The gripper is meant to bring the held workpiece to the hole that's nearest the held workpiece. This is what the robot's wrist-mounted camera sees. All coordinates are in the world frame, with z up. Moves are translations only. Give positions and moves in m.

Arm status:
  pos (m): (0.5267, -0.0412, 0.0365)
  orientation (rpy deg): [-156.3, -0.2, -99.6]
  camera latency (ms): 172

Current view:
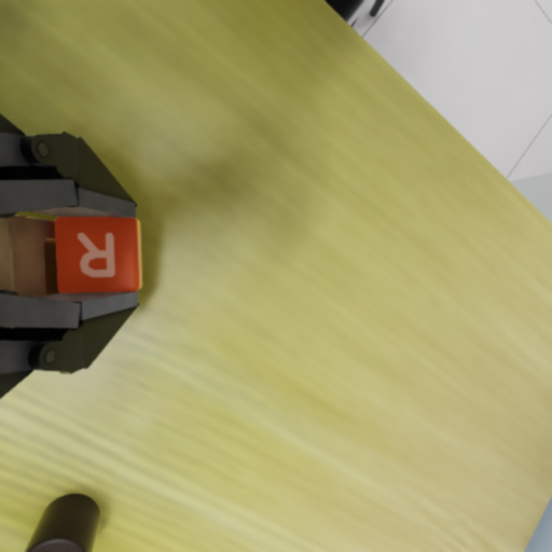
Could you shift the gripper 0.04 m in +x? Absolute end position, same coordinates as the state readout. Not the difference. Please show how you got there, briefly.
Now at (0.5267, -0.0412, 0.0365)
Move by (0.0400, 0.0000, 0.0000)
x: 0.5267 + 0.0400 = 0.5667
y: -0.0412 + 0.0000 = -0.0412
z: 0.0365 + 0.0000 = 0.0365
Final answer: (0.5667, -0.0412, 0.0365)
